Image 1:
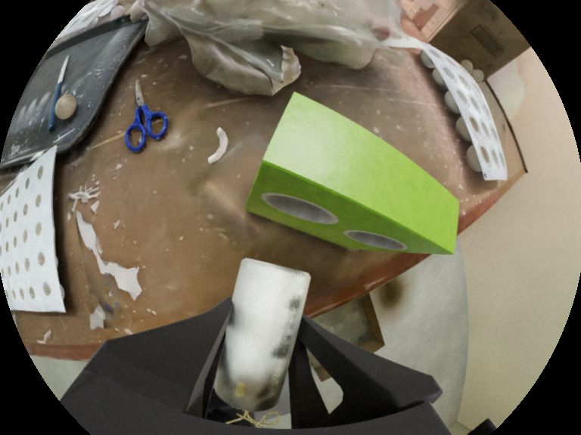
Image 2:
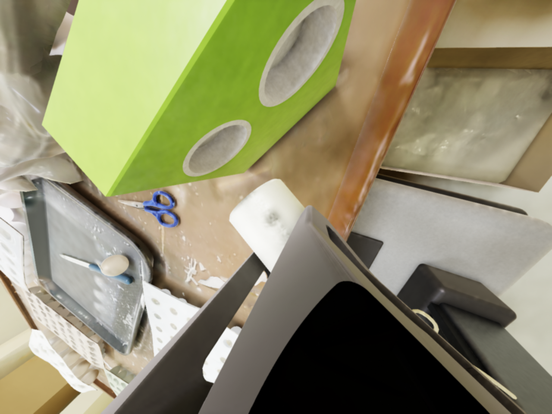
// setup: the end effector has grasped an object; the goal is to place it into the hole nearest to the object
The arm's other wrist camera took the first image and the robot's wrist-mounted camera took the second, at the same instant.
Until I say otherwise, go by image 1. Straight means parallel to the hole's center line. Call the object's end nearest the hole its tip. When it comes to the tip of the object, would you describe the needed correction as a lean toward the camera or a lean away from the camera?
Toward
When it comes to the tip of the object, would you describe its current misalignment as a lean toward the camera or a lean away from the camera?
Away
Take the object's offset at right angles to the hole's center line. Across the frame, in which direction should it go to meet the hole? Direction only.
right
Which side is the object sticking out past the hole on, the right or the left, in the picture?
left
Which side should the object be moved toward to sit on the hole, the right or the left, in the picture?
right
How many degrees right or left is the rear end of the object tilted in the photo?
5° right.
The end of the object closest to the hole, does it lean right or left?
It leans left.
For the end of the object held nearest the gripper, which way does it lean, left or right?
right
